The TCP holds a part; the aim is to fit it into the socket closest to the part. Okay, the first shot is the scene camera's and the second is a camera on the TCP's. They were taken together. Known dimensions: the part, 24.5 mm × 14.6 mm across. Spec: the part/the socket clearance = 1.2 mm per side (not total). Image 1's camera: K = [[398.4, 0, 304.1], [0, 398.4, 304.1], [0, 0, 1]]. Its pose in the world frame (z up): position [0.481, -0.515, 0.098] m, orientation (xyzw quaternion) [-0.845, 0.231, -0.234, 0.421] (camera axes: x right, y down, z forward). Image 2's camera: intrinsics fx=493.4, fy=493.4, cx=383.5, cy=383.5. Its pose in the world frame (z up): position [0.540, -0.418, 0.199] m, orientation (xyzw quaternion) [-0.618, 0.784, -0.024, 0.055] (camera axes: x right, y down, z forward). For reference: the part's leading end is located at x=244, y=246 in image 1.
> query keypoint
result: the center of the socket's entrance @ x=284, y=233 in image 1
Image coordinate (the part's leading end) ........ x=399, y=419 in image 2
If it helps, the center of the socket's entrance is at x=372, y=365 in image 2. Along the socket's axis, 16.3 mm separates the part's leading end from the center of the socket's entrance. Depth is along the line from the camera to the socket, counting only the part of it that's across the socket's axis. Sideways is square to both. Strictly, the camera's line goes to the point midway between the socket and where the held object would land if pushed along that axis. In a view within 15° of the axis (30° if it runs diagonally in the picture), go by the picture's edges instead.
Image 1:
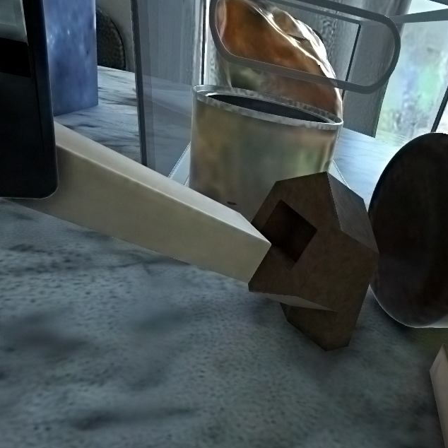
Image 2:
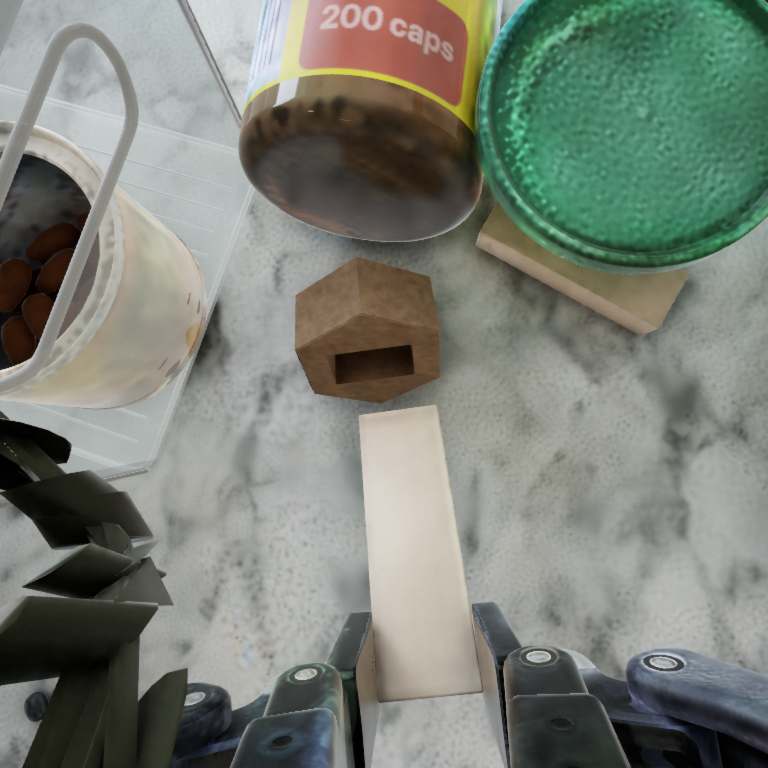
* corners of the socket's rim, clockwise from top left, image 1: x=280, y=198, x=317, y=229, x=289, y=271, x=256, y=236
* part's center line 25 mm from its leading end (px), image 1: x=174, y=217
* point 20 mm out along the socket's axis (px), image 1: x=241, y=210
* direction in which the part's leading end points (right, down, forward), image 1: [0.68, 0.23, 0.70]
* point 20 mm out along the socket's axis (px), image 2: x=377, y=419
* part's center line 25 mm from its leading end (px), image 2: x=408, y=494
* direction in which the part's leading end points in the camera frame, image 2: [-0.09, -0.85, 0.53]
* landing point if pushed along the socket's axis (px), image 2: x=394, y=377
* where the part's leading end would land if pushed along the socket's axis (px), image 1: x=280, y=262
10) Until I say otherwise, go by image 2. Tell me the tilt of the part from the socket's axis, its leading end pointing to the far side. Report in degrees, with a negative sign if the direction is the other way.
-1
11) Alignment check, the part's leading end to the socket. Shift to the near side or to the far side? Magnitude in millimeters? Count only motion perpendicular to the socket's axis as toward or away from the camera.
8.5 mm to the near side
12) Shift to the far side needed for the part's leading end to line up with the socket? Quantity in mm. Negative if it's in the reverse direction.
-8.5
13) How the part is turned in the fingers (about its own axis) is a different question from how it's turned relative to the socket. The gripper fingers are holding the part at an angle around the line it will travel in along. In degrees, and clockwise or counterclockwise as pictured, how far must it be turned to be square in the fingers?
2 degrees, clockwise
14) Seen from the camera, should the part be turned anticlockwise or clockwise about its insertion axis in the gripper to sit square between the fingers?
Clockwise
